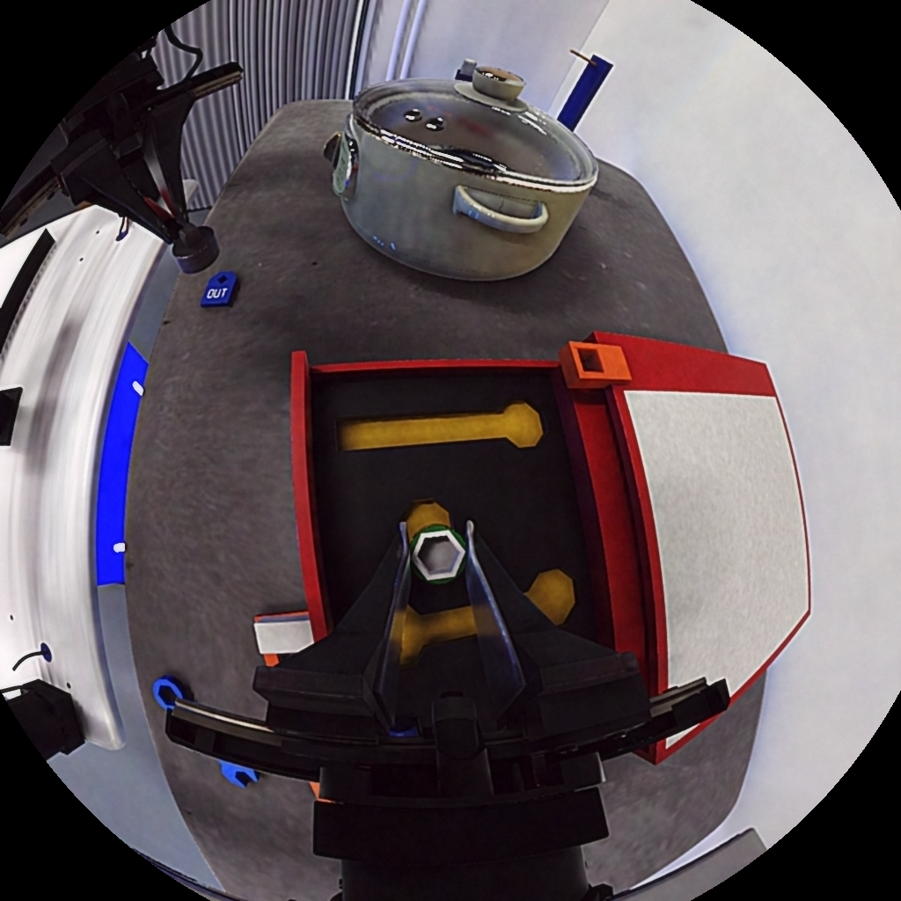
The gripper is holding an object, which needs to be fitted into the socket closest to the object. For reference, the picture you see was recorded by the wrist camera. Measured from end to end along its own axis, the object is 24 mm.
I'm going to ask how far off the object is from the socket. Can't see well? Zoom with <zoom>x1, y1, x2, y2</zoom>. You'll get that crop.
<zoom>310, 440, 500, 630</zoom>
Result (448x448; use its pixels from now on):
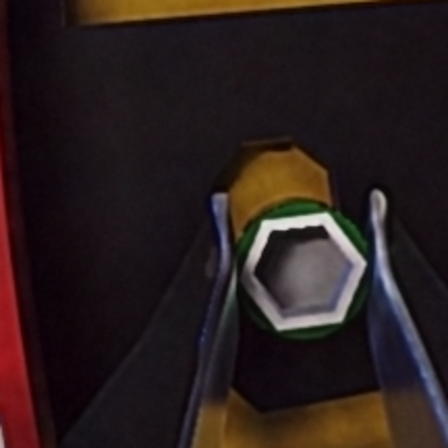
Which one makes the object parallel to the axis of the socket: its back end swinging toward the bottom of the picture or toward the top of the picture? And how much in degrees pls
Up, 5 degrees
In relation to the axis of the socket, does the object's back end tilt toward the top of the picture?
No
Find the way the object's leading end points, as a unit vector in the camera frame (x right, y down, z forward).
[-0.08, 0.17, 0.98]
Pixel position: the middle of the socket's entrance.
x=276, y=202
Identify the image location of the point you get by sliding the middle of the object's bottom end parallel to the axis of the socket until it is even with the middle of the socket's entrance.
x=290, y=255
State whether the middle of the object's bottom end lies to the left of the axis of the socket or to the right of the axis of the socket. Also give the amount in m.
Right, 0.0027 m
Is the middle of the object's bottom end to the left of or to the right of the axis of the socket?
Right
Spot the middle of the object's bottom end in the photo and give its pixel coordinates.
x=296, y=256
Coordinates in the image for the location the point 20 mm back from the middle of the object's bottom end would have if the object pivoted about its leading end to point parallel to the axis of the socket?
x=322, y=257
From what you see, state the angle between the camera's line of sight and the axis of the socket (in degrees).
11 degrees
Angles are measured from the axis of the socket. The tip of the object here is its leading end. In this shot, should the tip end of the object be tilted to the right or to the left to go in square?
It should be tilted to the left.
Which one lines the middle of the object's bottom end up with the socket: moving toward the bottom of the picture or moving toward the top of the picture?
Up
